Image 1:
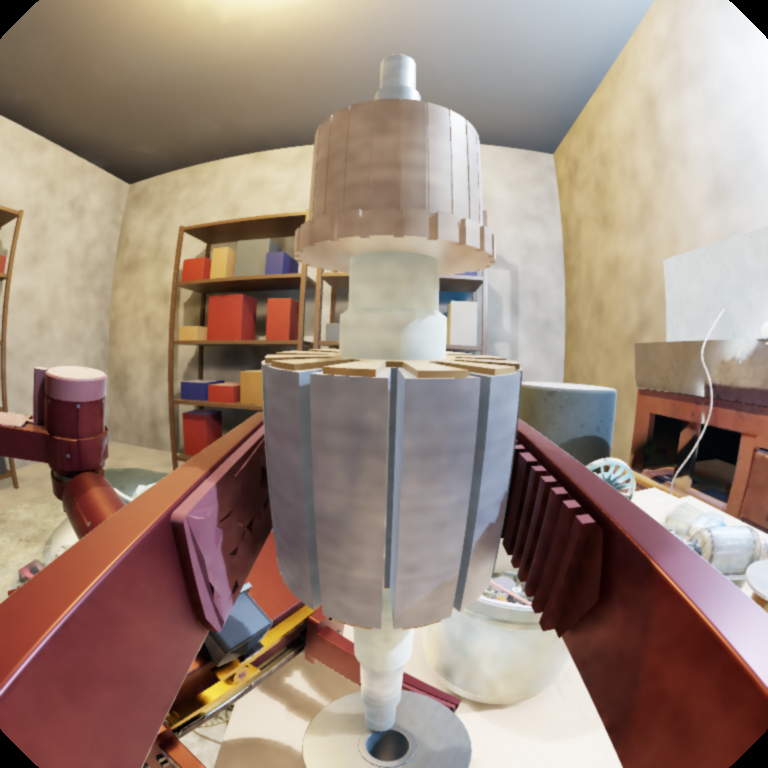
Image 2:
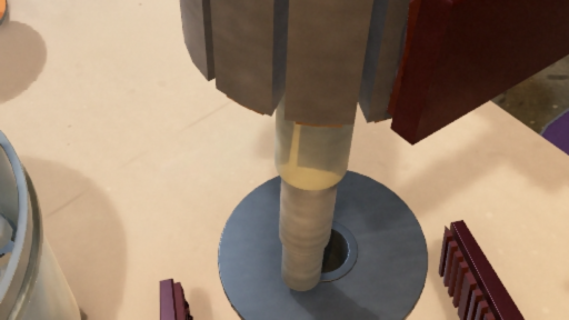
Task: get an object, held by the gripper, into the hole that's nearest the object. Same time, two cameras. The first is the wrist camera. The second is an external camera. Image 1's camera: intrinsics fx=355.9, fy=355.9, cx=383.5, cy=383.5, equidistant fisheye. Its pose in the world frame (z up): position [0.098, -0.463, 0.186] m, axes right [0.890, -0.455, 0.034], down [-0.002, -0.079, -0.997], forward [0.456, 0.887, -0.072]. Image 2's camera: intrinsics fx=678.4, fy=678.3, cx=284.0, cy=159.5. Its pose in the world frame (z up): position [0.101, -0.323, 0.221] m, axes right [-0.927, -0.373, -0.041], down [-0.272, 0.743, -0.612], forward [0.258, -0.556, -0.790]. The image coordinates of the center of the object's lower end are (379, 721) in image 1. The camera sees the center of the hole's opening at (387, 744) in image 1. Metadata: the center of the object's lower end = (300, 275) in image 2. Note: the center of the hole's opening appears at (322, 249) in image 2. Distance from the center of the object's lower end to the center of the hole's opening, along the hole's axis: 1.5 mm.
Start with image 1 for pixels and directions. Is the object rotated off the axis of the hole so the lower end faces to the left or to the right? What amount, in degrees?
0°
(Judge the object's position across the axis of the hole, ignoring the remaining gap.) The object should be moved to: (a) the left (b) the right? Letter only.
b
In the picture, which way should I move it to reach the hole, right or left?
right
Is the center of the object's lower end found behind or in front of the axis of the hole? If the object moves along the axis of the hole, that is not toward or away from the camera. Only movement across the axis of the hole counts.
behind
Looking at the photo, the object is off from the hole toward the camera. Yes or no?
No
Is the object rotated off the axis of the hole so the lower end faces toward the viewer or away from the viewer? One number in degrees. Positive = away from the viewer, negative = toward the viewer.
5
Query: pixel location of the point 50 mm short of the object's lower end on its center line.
(383, 639)
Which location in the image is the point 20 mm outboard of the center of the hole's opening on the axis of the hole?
(390, 717)
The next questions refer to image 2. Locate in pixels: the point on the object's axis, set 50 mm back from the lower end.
(312, 145)
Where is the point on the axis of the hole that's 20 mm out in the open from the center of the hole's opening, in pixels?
(322, 207)
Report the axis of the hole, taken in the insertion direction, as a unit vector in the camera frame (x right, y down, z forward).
[0.04, 0.61, 0.79]
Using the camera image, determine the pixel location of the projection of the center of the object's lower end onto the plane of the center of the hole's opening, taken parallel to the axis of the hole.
(300, 278)
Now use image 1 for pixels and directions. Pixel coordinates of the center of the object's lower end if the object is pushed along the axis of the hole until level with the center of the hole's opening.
(379, 723)
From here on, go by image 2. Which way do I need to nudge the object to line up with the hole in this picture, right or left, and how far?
Right, 5.7 mm
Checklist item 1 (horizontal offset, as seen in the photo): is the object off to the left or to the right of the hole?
Left
